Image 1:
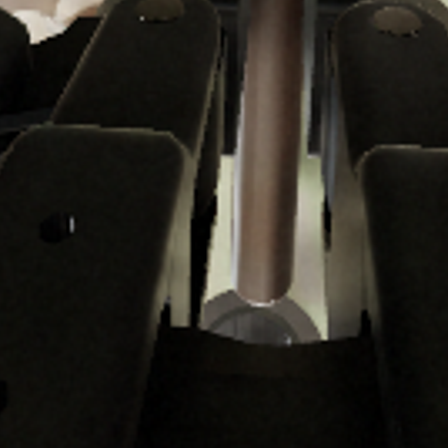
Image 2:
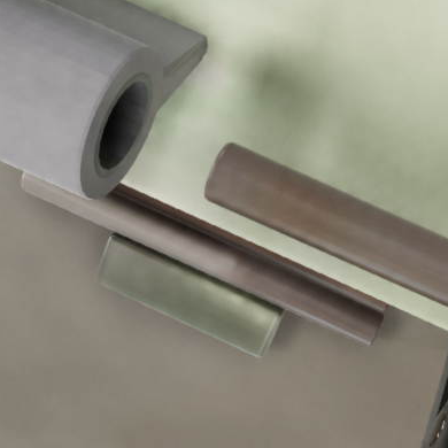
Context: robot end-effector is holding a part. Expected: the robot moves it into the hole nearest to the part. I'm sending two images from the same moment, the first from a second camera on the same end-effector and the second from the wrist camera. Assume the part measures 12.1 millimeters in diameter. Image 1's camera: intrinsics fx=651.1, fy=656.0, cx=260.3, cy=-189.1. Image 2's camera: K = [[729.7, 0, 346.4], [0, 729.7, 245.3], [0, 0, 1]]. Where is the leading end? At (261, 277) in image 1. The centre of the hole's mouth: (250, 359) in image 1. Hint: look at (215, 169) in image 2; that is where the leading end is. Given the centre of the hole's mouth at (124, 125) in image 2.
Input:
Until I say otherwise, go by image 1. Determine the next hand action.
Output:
It's lined up and straight, so push it straight in.
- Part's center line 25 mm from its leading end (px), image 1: (266, 163)
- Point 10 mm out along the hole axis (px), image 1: (250, 318)
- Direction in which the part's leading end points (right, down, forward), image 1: [-0.03, 0.98, 0.22]
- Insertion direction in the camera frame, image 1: [-0.02, 0.97, 0.24]
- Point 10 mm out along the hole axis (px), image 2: (173, 147)
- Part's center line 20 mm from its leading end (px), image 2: (312, 212)
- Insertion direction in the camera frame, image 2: [-0.91, -0.41, 0.01]
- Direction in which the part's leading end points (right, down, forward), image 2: [-0.91, -0.41, -0.02]
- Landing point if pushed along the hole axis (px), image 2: (127, 129)
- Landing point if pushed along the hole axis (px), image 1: (260, 353)
